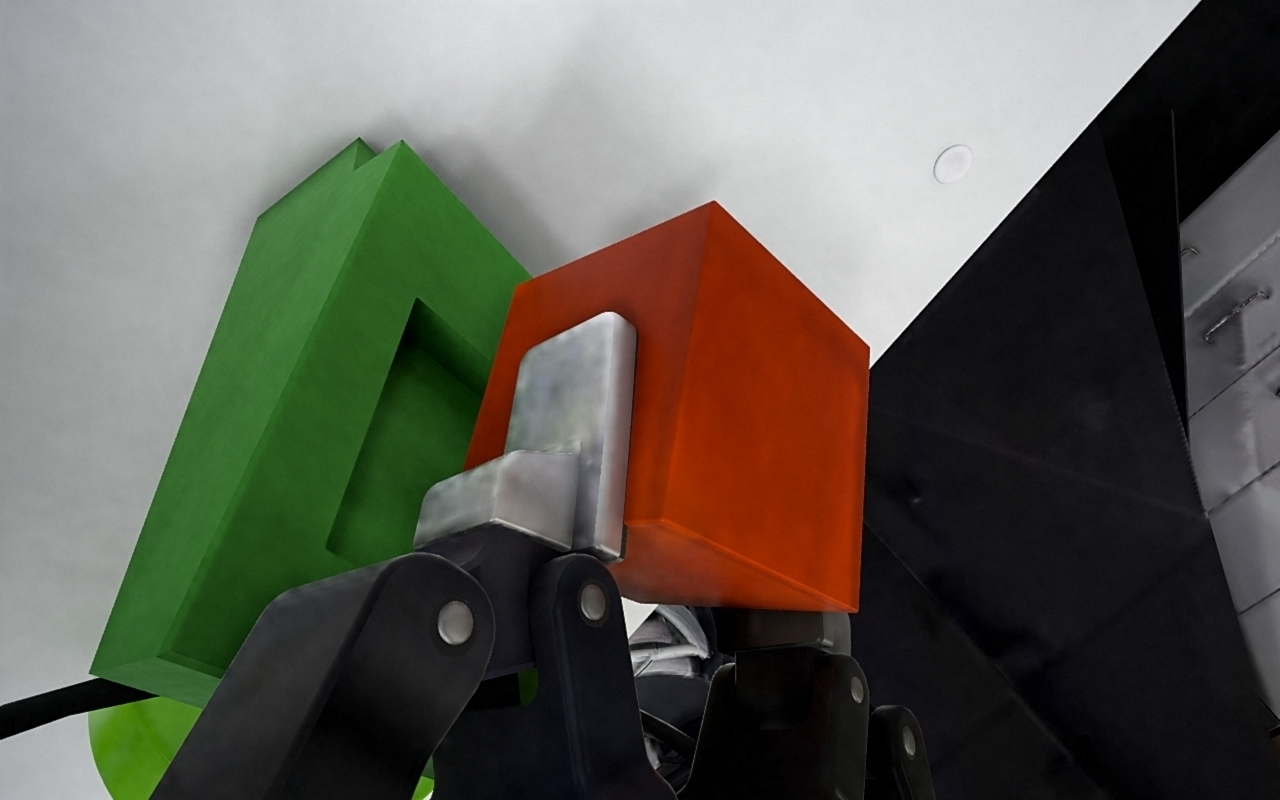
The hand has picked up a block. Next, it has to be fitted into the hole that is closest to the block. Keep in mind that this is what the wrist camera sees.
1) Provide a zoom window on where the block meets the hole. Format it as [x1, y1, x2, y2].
[100, 10, 890, 800]
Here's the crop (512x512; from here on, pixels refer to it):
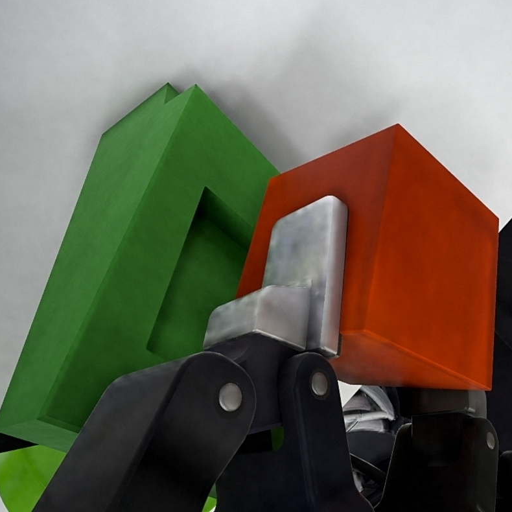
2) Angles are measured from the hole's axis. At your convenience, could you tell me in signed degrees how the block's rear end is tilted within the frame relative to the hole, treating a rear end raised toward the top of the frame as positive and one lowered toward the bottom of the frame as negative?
-5.3°
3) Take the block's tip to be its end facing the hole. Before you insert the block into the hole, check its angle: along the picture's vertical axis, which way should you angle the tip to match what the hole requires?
Down
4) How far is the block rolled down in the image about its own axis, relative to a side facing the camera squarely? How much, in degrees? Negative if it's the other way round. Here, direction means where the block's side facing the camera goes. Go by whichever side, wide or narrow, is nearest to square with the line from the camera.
-29.1
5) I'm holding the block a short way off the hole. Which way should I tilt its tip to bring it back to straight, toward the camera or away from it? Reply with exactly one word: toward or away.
toward
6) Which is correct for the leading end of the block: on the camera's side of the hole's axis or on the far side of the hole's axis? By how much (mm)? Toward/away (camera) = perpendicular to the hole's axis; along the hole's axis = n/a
17 mm to the far side
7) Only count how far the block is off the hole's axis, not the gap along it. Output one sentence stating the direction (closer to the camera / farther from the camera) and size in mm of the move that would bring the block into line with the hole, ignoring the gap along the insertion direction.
Move it 17 mm closer to the camera.
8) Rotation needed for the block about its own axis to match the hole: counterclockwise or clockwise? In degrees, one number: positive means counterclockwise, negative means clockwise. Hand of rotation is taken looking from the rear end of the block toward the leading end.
-7.6
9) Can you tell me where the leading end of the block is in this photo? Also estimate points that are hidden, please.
(310, 285)
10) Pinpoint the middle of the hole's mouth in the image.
(247, 304)
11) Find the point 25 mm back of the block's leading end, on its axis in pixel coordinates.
(369, 274)
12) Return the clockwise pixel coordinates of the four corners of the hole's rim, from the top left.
(205, 185), (309, 277), (288, 424), (144, 349)
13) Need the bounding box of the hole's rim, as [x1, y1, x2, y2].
[144, 185, 309, 424]
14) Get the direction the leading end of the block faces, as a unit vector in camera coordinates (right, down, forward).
[-0.72, 0.17, 0.67]
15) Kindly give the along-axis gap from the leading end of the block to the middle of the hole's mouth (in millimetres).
12
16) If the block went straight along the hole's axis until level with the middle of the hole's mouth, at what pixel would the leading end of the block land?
(280, 295)
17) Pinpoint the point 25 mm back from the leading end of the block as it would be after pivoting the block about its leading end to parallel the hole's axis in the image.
(379, 262)
